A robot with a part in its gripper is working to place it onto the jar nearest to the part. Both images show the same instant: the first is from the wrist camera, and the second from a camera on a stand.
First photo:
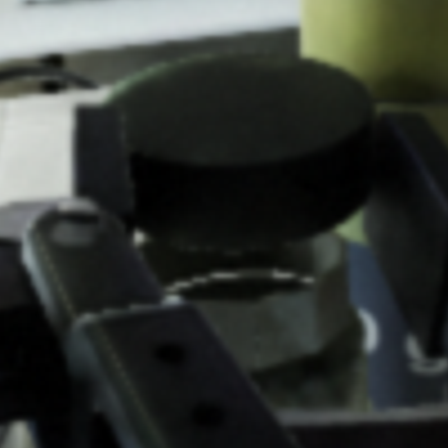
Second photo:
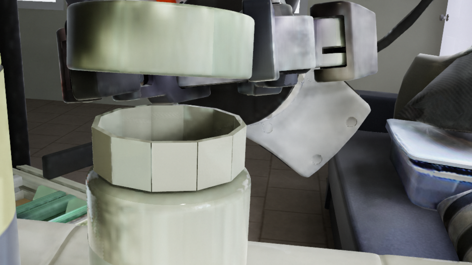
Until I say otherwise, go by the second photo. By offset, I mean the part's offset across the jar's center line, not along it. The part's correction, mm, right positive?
2.1 mm
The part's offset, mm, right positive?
-2.1 mm
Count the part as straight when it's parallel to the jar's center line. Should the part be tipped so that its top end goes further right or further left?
left
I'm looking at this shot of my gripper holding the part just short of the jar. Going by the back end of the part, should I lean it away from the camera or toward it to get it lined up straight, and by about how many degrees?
Toward the camera, 9°
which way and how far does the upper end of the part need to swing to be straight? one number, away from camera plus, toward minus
-9°
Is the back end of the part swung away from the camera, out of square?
Yes
